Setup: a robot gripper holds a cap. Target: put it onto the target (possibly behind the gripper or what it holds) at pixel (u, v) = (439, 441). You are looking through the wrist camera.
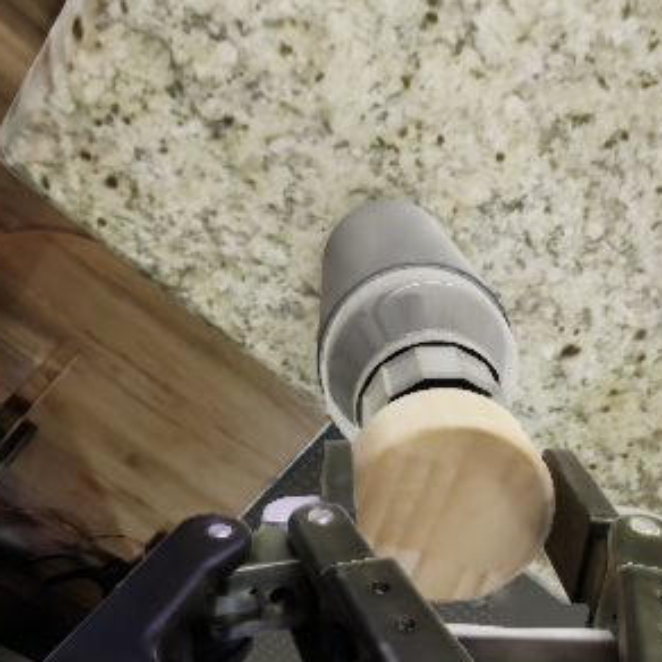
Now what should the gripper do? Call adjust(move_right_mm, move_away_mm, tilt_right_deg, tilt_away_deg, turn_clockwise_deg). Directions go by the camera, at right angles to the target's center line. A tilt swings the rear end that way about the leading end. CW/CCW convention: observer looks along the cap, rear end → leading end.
adjust(3.2, -1.9, -1, 3, 0)
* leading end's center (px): (437,476)
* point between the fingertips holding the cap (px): (439,475)
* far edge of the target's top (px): (457,503)
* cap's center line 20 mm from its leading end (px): (448,513)
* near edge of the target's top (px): (419,372)
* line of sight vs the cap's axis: 27 degrees
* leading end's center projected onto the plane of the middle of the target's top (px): (430,450)
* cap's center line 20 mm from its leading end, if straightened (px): (448,517)
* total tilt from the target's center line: 4 degrees
